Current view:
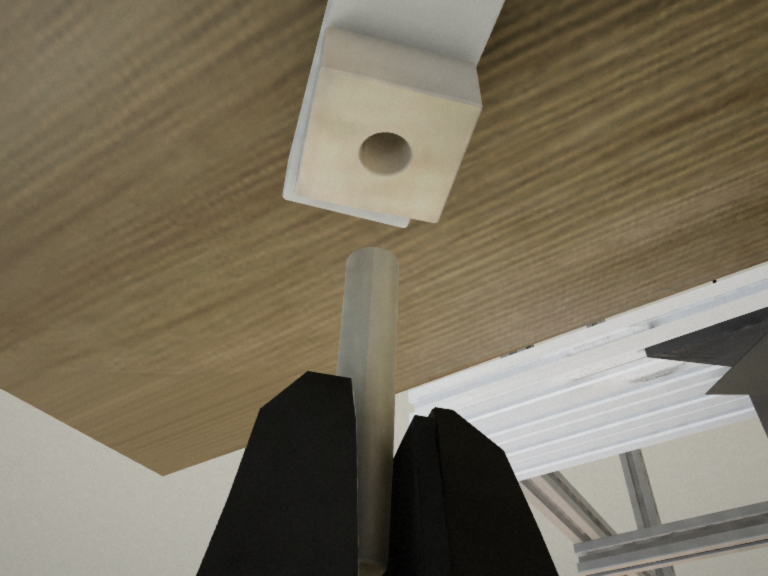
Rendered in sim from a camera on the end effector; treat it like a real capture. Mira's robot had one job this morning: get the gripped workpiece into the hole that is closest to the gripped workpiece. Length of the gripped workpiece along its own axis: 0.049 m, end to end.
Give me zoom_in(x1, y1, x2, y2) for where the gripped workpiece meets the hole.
zoom_in(150, 90, 590, 530)
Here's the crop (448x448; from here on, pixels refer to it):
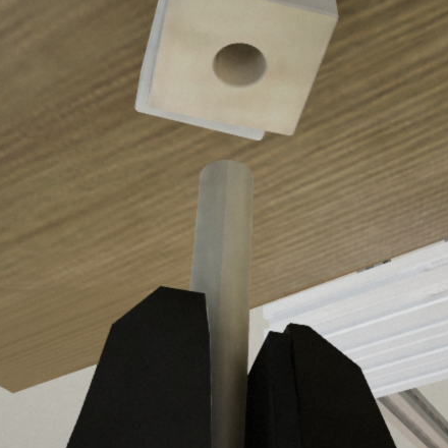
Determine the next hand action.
Tilt the gripped workpiece's back end 5° nearer to the camera, pivoting on its leading end. Move the gripped workpiece 1.9 mm to the right and 3.4 mm nearer to the camera. Then push it straight in.
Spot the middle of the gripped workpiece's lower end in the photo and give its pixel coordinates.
(226,177)
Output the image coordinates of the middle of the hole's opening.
(239,66)
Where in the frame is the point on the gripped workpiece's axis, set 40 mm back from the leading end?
(212,416)
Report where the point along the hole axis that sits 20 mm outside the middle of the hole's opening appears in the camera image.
(238,139)
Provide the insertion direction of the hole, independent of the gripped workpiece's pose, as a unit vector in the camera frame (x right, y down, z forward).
[0.01, -0.73, 0.68]
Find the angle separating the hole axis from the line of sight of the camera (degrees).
36°
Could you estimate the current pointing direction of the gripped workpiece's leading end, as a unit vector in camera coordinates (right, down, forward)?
[0.04, -0.79, 0.61]
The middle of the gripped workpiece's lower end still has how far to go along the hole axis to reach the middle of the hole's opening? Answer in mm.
25.5 mm
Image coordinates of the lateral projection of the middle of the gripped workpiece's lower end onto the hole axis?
(238,162)
